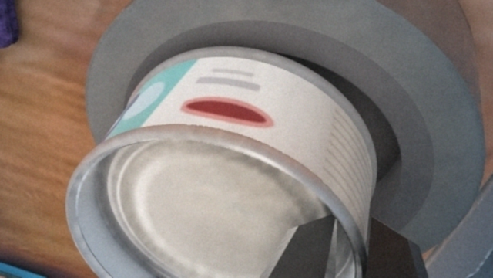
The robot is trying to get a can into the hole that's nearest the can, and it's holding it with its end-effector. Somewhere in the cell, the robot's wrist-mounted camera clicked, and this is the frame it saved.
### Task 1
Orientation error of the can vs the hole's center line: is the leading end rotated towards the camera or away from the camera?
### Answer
Away
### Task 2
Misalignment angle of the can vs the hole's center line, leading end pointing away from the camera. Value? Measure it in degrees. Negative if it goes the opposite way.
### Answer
4
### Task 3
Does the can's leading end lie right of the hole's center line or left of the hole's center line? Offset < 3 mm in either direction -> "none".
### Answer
Left
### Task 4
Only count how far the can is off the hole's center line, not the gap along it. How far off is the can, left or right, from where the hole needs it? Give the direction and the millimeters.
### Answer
5.8 mm left
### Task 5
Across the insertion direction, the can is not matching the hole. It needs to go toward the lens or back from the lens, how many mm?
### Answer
Back from the lens, 1.5 mm.
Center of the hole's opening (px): (269, 160)
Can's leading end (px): (246, 158)
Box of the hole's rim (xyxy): [149, 50, 401, 241]
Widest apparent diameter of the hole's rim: 259 px
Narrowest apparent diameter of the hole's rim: 182 px
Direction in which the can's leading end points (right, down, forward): [0.24, -0.61, 0.76]
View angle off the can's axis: 43°
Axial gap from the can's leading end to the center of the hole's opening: 3.8 mm
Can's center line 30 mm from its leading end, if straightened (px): (211, 252)
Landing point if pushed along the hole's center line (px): (249, 149)
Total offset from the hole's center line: 6.0 mm
